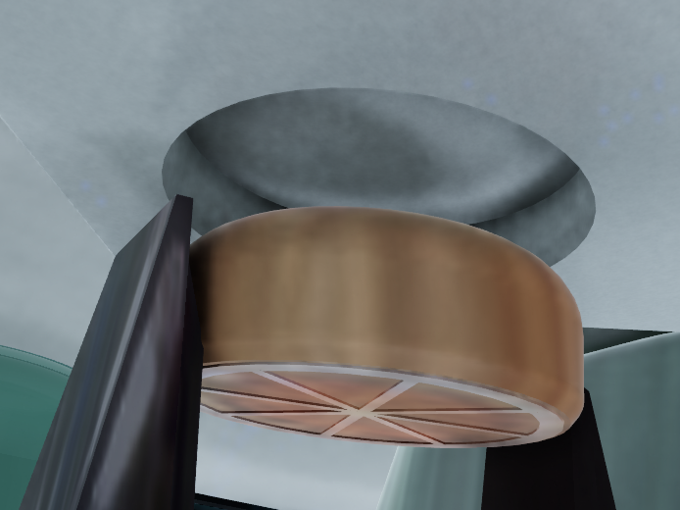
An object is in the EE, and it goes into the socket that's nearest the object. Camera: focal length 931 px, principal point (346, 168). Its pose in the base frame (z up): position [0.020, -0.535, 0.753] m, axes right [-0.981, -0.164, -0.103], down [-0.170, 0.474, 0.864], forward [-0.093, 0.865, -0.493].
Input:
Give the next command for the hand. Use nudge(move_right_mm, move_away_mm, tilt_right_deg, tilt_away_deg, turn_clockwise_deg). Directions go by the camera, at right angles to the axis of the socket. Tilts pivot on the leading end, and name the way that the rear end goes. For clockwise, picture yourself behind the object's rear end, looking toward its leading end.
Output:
nudge(-0.7, -2.6, 0, -5, 0)

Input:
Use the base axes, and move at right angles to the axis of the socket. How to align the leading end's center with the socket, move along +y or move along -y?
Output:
-y

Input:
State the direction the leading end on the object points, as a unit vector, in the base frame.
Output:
[0.02, -0.09, -1.00]

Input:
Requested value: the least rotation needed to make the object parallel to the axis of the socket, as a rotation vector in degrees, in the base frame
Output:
[5, 1, 0]
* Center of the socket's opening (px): (375, 210)
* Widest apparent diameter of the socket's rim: 435 px
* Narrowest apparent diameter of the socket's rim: 202 px
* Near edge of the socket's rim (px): (386, 89)
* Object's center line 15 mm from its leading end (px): (364, 372)
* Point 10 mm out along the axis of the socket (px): (368, 276)
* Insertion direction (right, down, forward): [0.10, -0.86, 0.49]
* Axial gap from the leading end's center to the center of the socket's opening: 7 mm
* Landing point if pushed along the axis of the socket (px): (379, 219)
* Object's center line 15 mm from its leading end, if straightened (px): (364, 369)
